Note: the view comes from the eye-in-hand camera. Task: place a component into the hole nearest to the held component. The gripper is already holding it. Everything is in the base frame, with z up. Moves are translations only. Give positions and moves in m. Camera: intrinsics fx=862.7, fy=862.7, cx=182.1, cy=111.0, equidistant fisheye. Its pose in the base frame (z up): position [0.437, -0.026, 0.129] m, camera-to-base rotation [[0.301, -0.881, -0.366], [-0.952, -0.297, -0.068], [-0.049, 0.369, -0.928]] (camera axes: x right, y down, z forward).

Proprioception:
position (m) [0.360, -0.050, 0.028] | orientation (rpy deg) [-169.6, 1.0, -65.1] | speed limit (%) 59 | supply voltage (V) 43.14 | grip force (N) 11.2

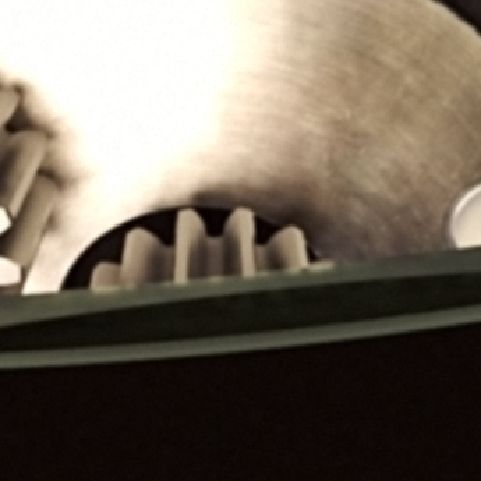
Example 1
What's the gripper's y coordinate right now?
-0.050 m

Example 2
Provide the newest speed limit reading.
59%

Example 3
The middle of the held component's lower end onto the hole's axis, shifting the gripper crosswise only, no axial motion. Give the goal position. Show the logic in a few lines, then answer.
Now at [0.360, -0.050, 0.028]
Move by [-0.009, 0.000, 0.000]
x: 0.360 - 0.009 = 0.351
y: -0.050 + 0.000 = -0.050
z: 0.028 + 0.000 = 0.028
Answer: [0.351, -0.050, 0.028]
